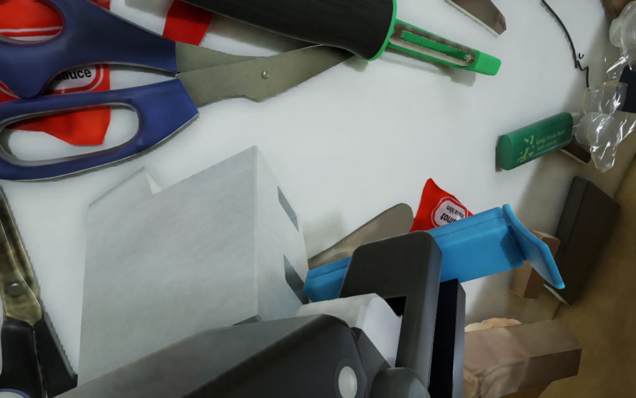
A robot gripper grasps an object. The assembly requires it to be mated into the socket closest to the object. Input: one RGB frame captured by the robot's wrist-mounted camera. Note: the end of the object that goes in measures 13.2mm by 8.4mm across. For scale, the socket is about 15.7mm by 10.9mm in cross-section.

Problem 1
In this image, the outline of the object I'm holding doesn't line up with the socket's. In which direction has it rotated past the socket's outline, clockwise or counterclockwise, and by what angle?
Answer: Clockwise, 6°.
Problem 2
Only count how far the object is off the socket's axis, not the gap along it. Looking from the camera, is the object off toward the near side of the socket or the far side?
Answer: Far side
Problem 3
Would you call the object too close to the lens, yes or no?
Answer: No
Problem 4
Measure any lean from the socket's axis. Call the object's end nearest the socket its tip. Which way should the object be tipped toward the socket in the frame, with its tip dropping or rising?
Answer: dropping
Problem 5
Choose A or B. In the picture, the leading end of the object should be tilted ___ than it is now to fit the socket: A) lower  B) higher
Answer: A
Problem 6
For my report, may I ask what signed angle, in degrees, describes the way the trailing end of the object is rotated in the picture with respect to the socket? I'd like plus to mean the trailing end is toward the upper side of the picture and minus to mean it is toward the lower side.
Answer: -5°
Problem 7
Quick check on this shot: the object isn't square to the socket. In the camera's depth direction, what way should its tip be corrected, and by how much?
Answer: Toward the camera, 18°
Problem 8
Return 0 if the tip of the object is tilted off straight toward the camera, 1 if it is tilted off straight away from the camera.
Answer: 1
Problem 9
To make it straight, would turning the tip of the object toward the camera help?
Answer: Yes
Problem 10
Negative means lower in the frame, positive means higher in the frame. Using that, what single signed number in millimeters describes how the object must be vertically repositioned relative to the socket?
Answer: +4.8 mm
